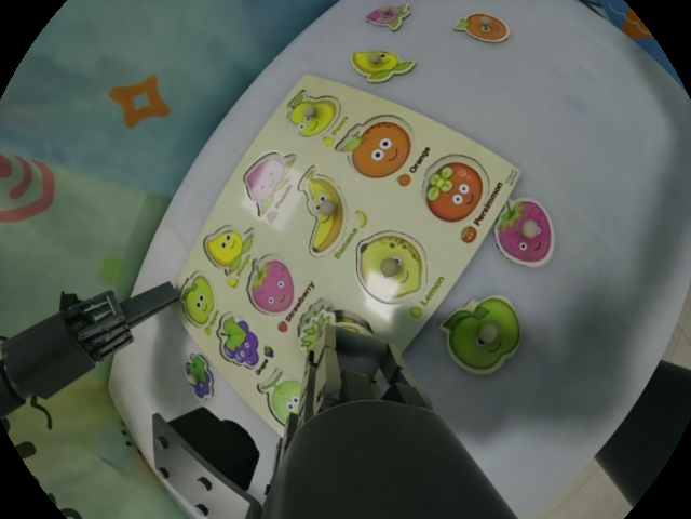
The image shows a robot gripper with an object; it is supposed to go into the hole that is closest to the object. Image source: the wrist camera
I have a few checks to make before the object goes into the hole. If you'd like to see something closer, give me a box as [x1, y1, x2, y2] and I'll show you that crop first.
[280, 270, 440, 430]
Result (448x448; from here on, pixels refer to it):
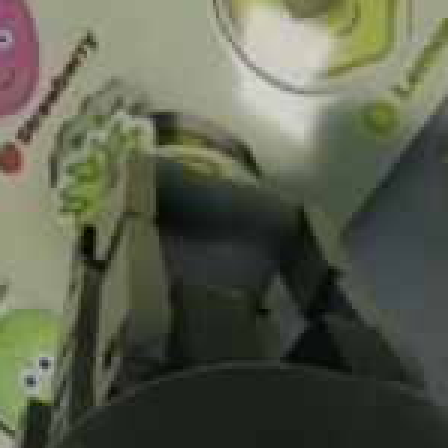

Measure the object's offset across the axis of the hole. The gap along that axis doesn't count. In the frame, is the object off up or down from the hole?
down

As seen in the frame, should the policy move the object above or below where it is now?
Above

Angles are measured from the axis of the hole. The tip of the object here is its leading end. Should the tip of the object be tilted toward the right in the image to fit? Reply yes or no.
yes

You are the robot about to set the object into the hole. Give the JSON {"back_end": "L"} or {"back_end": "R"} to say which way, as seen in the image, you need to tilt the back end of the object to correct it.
{"back_end": "L"}

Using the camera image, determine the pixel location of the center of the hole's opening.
(154, 189)

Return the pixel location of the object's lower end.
(166, 221)

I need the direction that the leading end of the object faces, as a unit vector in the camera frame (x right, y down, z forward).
[0.27, 0.06, 0.96]

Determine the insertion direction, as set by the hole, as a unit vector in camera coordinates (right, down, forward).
[0.32, 0.09, 0.94]

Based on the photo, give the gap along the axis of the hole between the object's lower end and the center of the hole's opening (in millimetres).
5 mm

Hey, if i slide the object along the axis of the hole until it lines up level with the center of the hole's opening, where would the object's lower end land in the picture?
(173, 216)

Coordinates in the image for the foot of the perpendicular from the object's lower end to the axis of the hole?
(146, 193)
